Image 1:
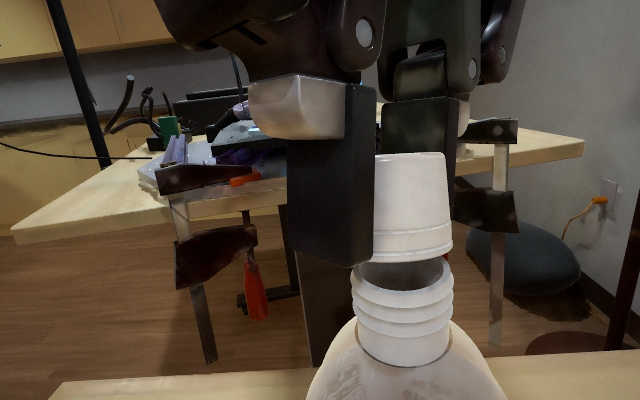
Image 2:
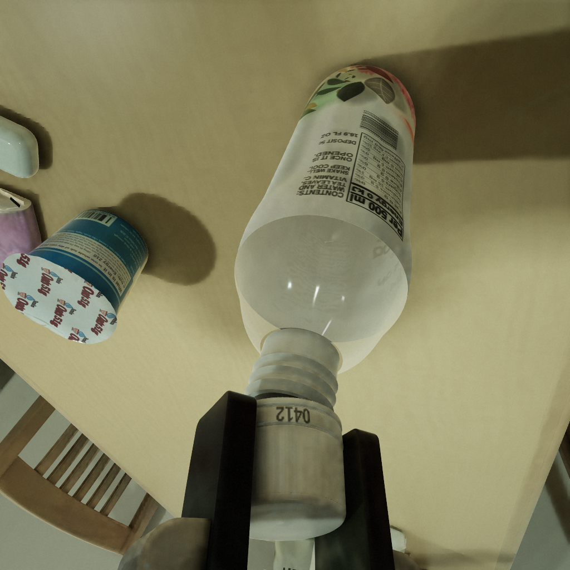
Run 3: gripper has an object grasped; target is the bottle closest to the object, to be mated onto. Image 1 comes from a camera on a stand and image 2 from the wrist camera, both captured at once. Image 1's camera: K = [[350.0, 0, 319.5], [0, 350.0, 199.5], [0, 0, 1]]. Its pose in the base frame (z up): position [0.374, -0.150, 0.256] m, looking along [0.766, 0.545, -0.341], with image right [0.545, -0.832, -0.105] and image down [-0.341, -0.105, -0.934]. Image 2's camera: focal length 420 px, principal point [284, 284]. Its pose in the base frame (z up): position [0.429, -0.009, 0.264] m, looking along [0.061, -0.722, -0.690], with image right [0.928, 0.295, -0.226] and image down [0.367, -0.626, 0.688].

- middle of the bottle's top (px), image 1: [400, 266]
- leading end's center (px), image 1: [386, 245]
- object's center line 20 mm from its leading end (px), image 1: [383, 168]
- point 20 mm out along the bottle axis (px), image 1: [397, 195]
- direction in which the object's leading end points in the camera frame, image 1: [0.05, 0.99, 0.11]
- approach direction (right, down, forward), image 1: [0.11, 0.93, 0.34]
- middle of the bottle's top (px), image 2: [286, 413]
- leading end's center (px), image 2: [281, 428]
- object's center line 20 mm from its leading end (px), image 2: [282, 507]
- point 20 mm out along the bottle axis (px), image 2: [268, 484]
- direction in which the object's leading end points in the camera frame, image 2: [-0.02, -0.69, 0.72]
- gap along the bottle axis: 6.1 mm
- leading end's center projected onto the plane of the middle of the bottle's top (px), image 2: [286, 408]
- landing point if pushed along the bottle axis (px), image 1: [387, 265]
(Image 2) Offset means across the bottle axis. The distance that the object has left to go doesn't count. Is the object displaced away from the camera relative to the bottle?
No
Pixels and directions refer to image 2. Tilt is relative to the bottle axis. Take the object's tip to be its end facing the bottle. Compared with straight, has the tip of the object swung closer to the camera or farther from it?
farther
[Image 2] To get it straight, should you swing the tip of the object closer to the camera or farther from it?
closer
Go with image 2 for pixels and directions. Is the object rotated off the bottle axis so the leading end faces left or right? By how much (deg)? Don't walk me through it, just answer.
left, 14°
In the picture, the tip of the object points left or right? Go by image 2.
left
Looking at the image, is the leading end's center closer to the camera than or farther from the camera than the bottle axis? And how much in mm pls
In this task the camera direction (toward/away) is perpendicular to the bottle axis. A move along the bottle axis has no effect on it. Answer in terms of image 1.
farther, 0.5 mm
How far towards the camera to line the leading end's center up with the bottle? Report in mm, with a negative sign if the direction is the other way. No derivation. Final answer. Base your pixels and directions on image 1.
0.5
